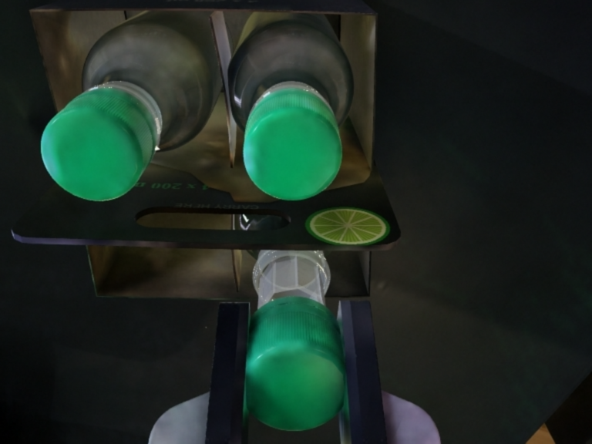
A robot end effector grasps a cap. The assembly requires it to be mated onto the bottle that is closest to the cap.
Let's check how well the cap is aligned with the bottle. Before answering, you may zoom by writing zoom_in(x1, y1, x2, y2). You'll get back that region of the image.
zoom_in(180, 154, 470, 444)
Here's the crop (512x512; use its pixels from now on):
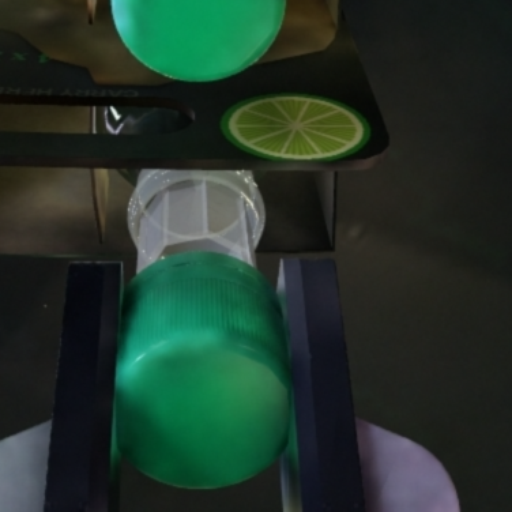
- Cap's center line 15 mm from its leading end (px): (202, 389)
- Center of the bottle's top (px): (197, 280)
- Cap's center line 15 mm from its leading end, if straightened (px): (200, 396)
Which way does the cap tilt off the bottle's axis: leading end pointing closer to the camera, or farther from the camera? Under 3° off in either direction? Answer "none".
Farther
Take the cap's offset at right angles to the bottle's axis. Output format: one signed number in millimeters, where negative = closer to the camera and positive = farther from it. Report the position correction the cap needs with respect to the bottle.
7.7
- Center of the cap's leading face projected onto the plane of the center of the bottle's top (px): (196, 243)
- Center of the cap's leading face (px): (198, 324)
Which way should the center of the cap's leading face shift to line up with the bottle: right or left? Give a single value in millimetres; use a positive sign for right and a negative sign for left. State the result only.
0.0
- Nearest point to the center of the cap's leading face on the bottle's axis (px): (199, 364)
